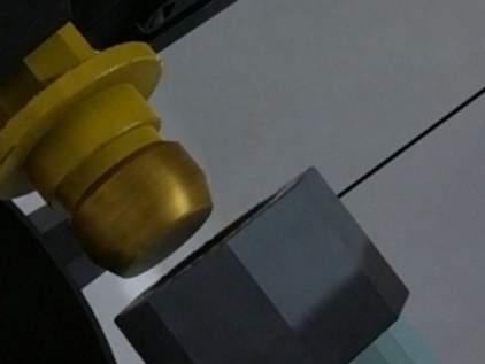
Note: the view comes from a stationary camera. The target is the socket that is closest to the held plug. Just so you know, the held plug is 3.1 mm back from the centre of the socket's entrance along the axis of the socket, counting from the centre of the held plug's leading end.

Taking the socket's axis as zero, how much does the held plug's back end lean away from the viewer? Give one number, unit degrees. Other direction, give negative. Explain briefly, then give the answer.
If it were straight, the held plug would be seen about 88° from end-on
It's seen about 102° from end-on
Its back end leans 102 - 88 = 14° away from the viewer, so its leading end points toward the viewer
Answer: 14
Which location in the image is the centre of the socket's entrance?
[213, 242]
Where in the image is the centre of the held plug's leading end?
[169, 242]
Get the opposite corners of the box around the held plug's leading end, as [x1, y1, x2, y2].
[119, 201, 218, 283]
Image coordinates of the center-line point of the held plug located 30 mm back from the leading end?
[28, 67]
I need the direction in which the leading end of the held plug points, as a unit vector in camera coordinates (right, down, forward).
[0.62, 0.74, -0.26]
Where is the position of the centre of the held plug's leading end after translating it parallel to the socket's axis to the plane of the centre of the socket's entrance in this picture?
[183, 262]
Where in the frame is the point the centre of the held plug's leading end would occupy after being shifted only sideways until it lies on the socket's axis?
[198, 222]
